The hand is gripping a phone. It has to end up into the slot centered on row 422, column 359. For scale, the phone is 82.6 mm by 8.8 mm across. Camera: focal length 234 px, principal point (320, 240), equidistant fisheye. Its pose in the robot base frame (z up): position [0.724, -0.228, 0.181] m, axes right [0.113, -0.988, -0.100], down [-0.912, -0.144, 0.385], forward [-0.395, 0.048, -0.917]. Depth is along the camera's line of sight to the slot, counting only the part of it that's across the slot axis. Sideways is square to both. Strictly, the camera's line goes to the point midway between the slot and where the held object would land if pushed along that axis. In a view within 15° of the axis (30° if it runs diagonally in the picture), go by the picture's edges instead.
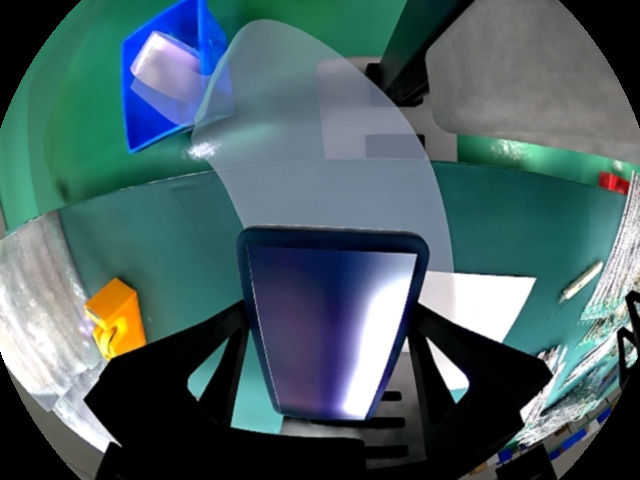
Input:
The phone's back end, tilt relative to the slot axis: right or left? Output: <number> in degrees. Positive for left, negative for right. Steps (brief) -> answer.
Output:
Leading end at (322, 416)
50 mm back along its center line: (324, 390)
If it were straight, that would be at (330, 389)
The difference has a component of 5.4 px left
At about 1.42 px/mm, that's 5.4 / 1.42 = 3.8 mm
Its back end leans asin(3.8 / 50) = 4° that way, so its leading end points right
Answer: +4

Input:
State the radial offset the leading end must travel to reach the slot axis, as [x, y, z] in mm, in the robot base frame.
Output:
[0.4, -32.6, 1.2]

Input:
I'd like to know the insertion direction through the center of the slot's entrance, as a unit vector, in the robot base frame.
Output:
[-1.00, -0.01, 0.00]

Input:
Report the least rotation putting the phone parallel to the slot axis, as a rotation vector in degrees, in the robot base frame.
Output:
[0, 1, -5]

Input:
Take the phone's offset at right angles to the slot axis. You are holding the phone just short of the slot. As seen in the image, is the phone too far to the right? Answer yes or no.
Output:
No

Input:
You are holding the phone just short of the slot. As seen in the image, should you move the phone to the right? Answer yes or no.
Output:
Yes

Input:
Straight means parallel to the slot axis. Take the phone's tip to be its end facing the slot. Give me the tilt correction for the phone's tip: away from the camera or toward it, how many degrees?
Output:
Toward the camera, 3°

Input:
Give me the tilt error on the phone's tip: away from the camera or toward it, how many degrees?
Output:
Away from the camera, 3°
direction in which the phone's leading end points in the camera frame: [-0.01, 0.91, 0.40]
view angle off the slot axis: 26°
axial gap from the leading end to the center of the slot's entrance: 4.0 mm
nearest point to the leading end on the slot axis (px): (360, 420)
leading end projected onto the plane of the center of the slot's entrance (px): (322, 418)
